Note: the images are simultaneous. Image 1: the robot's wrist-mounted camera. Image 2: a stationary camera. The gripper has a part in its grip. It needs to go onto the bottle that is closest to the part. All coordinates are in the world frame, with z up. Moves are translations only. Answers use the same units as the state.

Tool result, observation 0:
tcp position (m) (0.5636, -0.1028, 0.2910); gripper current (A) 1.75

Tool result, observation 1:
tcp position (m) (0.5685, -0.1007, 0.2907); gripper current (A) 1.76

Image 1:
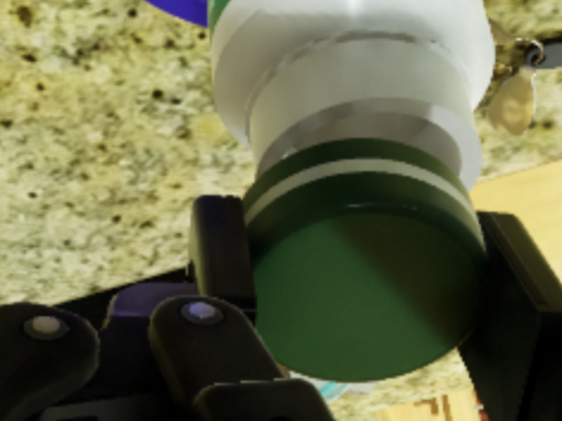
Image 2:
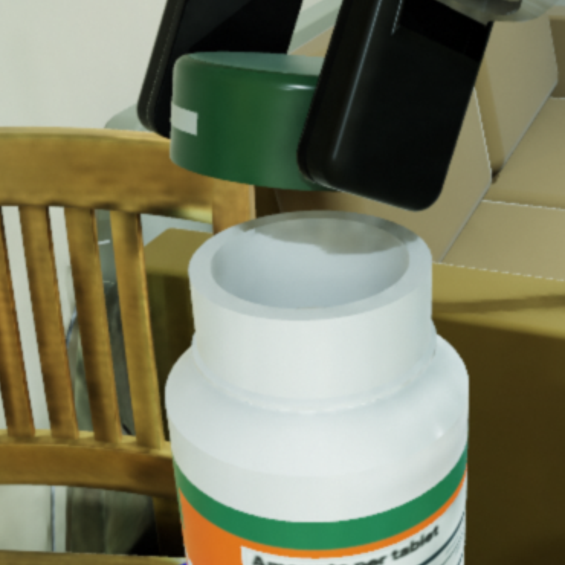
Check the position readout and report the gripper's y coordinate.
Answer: -0.1007 m

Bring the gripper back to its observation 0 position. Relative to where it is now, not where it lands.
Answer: (-0.0049, -0.0021, 0.0003)

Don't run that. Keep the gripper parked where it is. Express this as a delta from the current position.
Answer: (0.0000, 0.0000, 0.0000)

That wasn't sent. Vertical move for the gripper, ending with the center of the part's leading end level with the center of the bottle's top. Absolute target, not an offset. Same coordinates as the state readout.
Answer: (0.5685, -0.1007, 0.2766)
